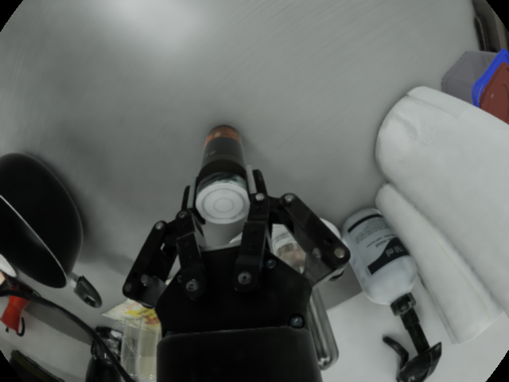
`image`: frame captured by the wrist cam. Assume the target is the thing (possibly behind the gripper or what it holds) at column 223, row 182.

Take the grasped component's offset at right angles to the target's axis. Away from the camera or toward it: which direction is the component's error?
Away from the camera.

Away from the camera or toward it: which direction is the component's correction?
Toward the camera.

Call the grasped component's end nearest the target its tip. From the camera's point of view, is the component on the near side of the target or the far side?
The far side.

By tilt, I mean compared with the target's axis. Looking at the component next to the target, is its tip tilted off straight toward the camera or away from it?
Its tip is tilted off toward the camera.

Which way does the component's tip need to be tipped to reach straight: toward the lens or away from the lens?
Away from the lens, by 5.4°.

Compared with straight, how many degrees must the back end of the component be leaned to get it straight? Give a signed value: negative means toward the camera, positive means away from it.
-5.4°
